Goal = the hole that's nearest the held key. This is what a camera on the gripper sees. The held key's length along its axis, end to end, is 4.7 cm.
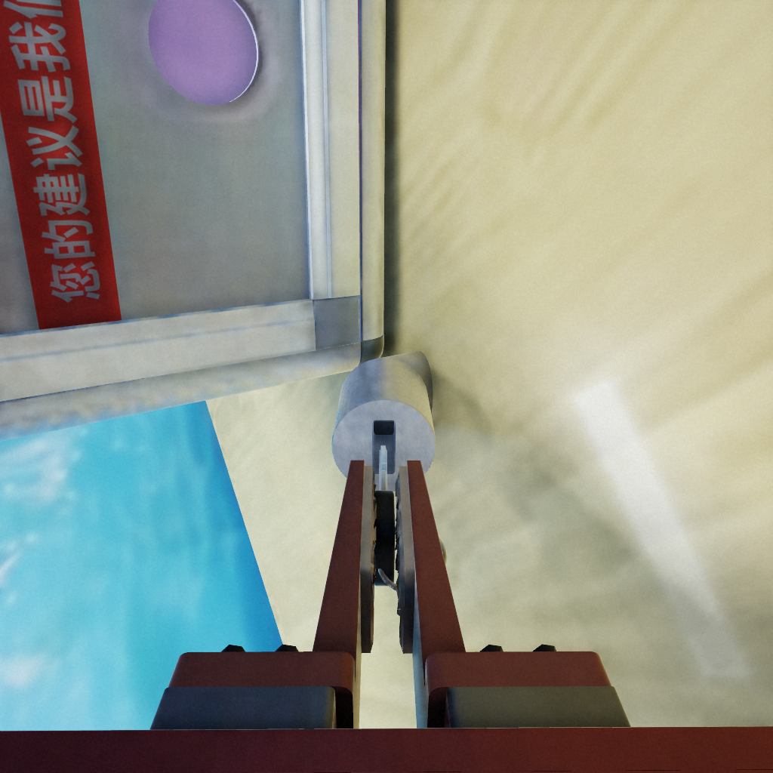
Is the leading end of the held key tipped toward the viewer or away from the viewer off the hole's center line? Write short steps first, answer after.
Leading end at [383, 446]
30 mm back along its center line: [383, 522]
If it were straight, that would be at [382, 501]
The difference has a component of 22.6 px away from the viewer
At about 3.47 px/mm, that's 22.6 / 3.47 = 6.5 mm
Its back end leans asin(6.5 / 30) = 13° that way, so its leading end points toward the viewer
Final answer: Toward

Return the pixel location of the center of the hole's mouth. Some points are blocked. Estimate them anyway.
[383, 447]

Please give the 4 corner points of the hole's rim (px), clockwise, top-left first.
[372, 420], [395, 420], [395, 474], [372, 474]

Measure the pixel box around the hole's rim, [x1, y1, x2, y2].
[372, 420, 395, 474]

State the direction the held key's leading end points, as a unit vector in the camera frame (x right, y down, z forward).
[-0.01, -0.55, 0.83]

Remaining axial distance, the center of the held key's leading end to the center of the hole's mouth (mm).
0.3 mm

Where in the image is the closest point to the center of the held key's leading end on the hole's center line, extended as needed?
[383, 448]

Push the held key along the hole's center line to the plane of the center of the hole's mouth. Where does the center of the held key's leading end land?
[383, 445]
